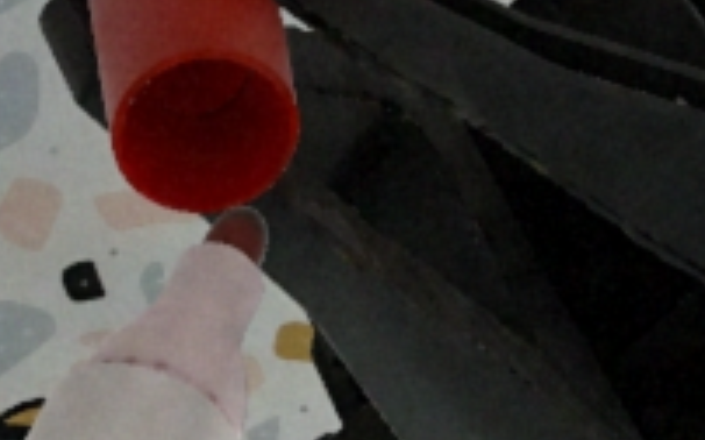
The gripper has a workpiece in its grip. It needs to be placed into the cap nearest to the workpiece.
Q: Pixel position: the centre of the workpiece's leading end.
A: [249, 214]
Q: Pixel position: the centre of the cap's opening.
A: [205, 134]
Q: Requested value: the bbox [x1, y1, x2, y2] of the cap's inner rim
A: [124, 61, 286, 203]
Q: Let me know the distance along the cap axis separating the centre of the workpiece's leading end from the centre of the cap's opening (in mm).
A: 9 mm
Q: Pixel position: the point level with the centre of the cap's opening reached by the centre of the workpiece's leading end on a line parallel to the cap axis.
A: [239, 150]
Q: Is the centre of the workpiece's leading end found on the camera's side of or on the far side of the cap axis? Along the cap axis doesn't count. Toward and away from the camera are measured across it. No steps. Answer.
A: far side
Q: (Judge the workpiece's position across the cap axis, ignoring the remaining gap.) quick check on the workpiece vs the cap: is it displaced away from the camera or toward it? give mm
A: away from the camera, 2 mm
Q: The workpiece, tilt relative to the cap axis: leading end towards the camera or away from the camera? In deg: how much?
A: towards, 4°
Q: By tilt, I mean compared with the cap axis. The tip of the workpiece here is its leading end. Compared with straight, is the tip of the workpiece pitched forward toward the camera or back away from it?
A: The tip is pitched forward toward the camera.
